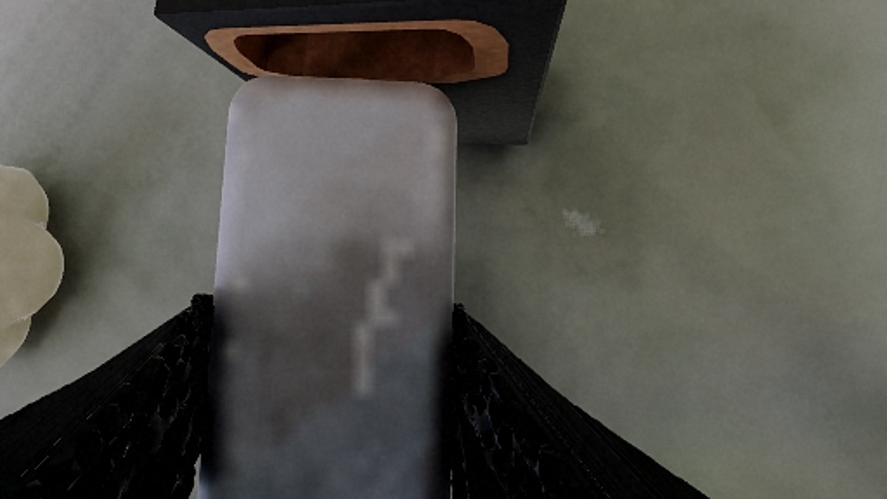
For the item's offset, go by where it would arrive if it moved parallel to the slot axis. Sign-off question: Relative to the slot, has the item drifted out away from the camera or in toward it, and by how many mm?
Out away from the camera, 5.3 mm
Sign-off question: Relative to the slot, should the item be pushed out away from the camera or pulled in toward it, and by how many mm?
In toward the camera, 5.3 mm
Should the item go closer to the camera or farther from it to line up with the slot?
Closer
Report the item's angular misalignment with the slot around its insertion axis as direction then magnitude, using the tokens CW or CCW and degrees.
CW 19
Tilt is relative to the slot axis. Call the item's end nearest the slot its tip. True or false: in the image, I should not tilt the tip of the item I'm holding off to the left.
True
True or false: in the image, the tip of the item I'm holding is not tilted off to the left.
False
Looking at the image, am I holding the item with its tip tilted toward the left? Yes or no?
Yes
